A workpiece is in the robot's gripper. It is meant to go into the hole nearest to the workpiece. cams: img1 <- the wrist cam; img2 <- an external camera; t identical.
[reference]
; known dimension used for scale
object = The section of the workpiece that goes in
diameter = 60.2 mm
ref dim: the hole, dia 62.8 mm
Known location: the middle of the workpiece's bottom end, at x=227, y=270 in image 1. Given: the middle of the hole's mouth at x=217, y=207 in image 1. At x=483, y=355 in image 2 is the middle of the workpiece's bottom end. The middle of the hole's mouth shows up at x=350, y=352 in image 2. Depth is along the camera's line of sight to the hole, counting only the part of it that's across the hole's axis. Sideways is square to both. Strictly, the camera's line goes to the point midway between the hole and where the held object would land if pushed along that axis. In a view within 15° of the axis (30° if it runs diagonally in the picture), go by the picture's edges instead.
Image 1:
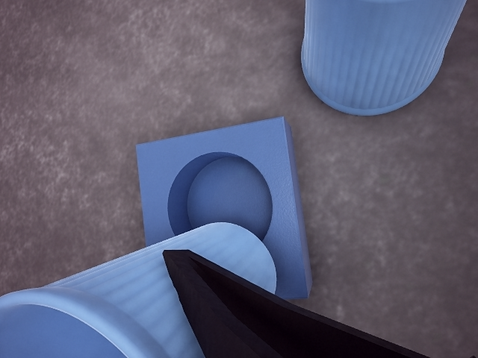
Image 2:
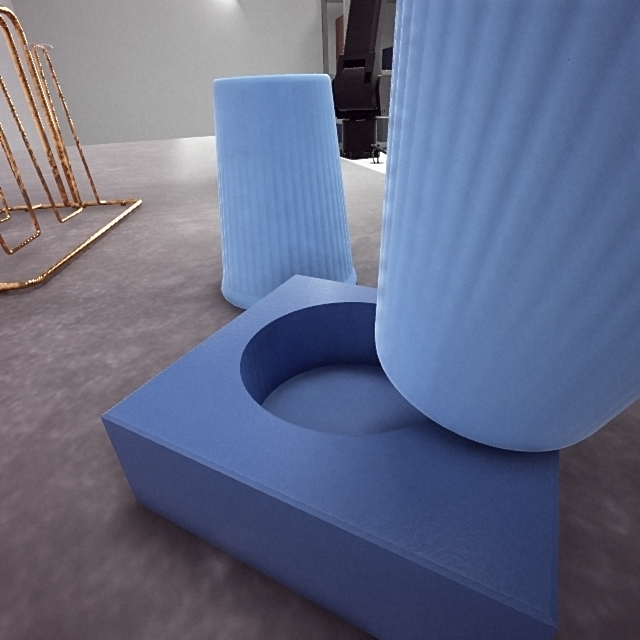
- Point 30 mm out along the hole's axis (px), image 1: x=196, y=209
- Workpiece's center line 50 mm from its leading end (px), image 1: x=178, y=322
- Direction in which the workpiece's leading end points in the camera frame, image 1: [0.36, -0.16, 0.92]
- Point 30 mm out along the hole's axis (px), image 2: x=350, y=252
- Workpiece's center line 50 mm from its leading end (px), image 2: x=584, y=146
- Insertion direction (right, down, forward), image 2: [0.04, 0.87, 0.50]
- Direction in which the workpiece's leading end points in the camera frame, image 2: [-0.07, 0.75, 0.65]
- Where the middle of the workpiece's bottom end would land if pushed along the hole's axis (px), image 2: x=479, y=375
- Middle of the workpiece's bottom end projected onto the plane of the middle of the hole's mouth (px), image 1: x=231, y=268

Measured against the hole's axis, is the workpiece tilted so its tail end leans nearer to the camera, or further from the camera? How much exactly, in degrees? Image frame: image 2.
Nearer, 9.2°

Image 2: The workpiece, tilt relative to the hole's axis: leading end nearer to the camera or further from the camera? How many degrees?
Further, 9.2°

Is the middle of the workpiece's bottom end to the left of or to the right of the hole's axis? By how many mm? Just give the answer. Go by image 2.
Right, 34 mm

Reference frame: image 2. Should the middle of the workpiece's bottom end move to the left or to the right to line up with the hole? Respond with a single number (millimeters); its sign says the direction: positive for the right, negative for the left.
-34

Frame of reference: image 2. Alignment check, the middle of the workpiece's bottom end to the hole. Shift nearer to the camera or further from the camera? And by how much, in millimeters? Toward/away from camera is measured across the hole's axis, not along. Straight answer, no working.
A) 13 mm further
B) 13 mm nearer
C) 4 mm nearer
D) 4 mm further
D

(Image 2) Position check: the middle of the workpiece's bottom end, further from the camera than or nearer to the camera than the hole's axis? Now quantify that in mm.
Nearer, 4 mm

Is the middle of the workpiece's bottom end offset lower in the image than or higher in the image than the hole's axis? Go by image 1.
Lower

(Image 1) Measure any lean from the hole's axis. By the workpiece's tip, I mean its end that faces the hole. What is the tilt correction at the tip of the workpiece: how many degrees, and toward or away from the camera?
9.4° away from the camera
